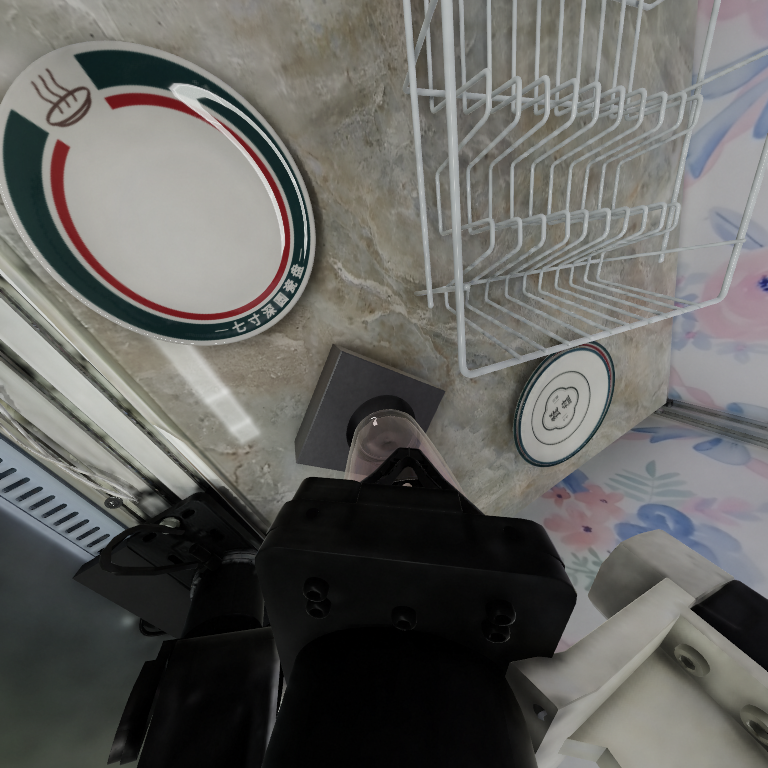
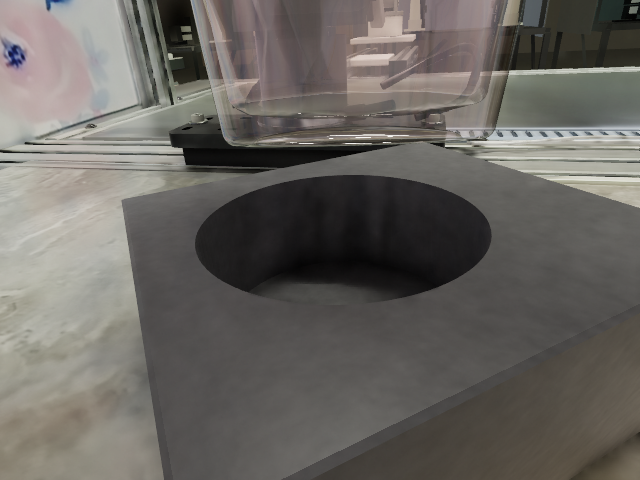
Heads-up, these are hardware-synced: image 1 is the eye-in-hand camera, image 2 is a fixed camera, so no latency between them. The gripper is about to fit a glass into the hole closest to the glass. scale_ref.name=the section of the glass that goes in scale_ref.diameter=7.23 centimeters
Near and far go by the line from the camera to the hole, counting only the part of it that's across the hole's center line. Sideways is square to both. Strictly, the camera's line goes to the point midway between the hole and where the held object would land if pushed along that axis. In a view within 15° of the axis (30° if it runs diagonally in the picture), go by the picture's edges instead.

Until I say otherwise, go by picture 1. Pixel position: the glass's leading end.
(386, 436)
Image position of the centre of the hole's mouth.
(382, 429)
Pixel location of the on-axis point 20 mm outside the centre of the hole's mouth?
(389, 439)
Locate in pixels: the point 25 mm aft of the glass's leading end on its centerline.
(390, 455)
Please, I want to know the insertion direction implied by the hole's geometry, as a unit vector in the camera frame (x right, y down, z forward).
[-0.34, -0.28, 0.90]
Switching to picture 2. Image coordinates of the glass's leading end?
(355, 143)
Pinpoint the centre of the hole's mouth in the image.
(339, 220)
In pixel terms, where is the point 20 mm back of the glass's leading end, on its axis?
(354, 54)
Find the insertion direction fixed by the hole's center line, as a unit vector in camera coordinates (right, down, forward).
[0.06, 0.89, 0.46]
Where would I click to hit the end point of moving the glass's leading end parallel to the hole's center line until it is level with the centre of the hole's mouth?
(356, 219)
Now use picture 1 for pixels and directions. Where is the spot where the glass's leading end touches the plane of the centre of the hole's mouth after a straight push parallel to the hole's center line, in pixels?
(379, 427)
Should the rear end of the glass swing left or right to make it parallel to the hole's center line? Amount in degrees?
16 deg right
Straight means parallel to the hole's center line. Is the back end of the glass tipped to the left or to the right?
left
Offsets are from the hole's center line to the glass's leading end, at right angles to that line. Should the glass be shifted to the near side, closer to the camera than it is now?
No
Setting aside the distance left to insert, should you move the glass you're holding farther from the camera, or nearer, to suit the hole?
Farther
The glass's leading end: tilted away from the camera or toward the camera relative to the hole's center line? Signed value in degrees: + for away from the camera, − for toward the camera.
0
